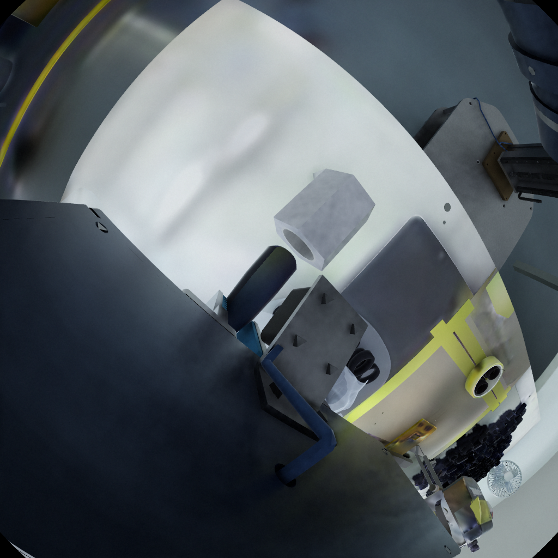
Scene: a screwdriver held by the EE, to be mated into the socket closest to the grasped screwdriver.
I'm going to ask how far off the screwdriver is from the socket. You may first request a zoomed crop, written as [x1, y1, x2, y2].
[200, 180, 350, 330]
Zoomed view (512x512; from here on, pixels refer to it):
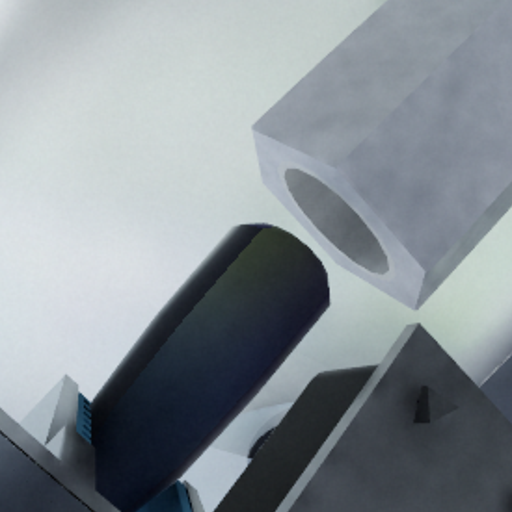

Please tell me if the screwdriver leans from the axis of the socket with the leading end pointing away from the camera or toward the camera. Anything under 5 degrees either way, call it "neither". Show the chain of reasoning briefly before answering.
If it were straight, the screwdriver would be seen about 78° from end-on
It's seen about 65° from end-on
Its rear end leans 78 - 65 = 13° toward the camera, so its leading end points away from the camera
=> away

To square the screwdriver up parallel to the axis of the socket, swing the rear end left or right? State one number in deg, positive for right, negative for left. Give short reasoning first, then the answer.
Leading end at (292, 256)
50 mm back along its center line: (147, 432)
If it were straight, that would be at (131, 422)
The difference has a component of 17.9 px right
At about 4.83 px/mm, that's 17.9 / 4.83 = 3.7 mm
Its rear end leans asin(3.7 / 50) = 4° that way, so its leading end points left
=> -4

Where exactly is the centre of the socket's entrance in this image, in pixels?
(336, 222)

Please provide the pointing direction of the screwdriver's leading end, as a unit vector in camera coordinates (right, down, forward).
[0.59, -0.73, 0.34]

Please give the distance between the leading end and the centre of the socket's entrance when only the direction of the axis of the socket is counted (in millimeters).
13.9 mm

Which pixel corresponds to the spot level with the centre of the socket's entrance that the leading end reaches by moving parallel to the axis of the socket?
(334, 213)
